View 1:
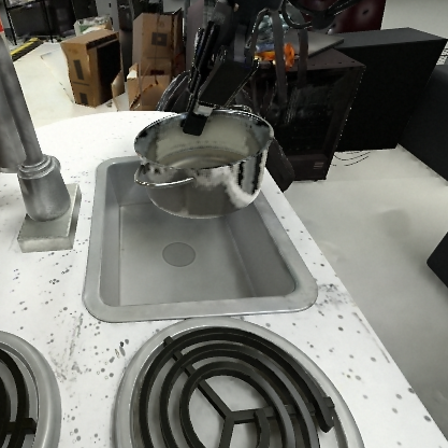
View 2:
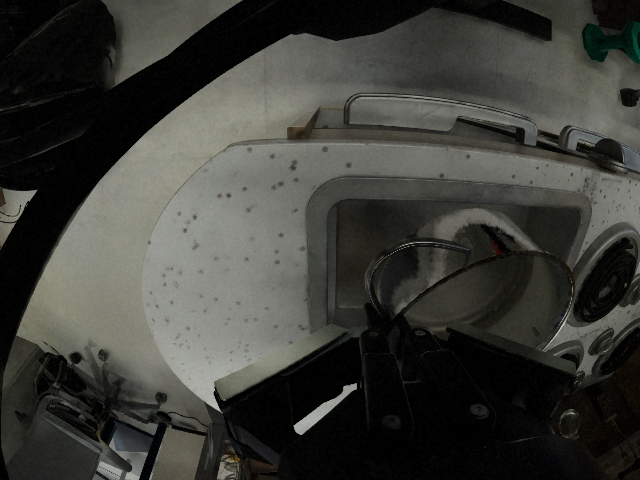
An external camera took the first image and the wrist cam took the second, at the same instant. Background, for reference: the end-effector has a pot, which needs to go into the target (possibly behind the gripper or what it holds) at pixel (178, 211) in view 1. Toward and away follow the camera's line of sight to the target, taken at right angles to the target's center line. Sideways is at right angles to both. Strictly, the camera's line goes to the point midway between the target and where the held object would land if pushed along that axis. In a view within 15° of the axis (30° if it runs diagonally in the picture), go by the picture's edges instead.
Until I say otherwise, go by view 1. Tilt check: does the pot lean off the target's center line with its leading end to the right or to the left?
Right

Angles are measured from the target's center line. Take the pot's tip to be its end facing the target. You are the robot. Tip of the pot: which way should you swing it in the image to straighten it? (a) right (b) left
b

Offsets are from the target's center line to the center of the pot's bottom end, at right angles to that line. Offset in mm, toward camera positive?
-25 mm

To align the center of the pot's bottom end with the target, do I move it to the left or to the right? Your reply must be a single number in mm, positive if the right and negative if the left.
-23

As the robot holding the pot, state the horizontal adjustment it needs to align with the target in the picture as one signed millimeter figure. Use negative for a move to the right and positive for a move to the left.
+23 mm
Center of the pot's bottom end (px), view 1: (201, 188)
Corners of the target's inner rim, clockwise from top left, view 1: (107, 163), (227, 153), (302, 294), (98, 307)
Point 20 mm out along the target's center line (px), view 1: (179, 195)
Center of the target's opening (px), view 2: (462, 292)
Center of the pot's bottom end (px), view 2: (454, 275)
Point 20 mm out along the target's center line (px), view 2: (471, 308)
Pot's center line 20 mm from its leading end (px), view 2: (463, 294)
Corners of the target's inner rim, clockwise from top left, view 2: (327, 199), (584, 209), (528, 341), (326, 360)
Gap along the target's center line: 13 mm
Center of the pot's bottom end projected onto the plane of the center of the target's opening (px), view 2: (448, 266)
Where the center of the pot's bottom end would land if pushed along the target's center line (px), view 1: (200, 198)
